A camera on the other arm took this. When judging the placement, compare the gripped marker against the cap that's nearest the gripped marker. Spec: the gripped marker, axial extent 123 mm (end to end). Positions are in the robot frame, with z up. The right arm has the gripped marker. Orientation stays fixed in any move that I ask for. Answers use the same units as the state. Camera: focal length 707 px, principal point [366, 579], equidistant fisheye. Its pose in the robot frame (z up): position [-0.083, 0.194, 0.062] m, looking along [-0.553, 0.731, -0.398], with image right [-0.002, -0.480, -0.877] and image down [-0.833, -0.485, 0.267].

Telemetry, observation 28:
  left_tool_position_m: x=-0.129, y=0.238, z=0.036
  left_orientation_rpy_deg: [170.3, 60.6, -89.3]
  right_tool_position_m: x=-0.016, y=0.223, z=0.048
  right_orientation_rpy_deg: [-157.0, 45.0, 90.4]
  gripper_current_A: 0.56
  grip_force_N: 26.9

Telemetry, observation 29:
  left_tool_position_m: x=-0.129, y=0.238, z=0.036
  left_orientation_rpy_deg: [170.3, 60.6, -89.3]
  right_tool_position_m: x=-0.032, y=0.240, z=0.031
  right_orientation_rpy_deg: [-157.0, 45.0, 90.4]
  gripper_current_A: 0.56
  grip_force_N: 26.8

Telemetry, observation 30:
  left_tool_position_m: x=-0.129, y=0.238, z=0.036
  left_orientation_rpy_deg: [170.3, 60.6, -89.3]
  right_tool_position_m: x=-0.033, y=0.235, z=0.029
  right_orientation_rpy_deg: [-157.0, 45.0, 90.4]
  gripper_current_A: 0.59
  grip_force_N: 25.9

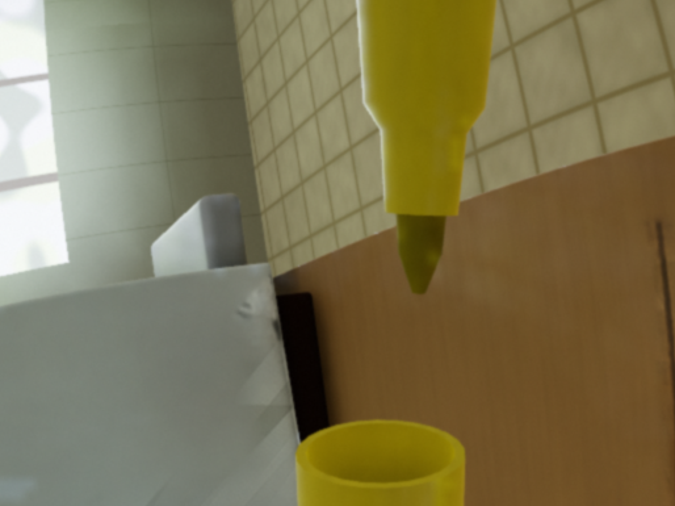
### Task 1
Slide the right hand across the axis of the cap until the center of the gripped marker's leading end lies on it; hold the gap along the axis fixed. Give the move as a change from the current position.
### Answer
x=0.000, y=0.000, z=0.003
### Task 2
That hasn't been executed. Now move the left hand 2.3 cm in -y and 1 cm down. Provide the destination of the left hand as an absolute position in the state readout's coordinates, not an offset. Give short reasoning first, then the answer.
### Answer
Now at x=-0.129, y=0.238, z=0.036
Move by x=0.000, y=-0.023, z=-0.010
x: -0.129 + 0.000 = -0.129
y: 0.238 - 0.023 = 0.215
z: 0.036 - 0.010 = 0.026
Final answer: x=-0.129, y=0.215, z=0.026
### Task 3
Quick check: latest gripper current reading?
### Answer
0.59 A
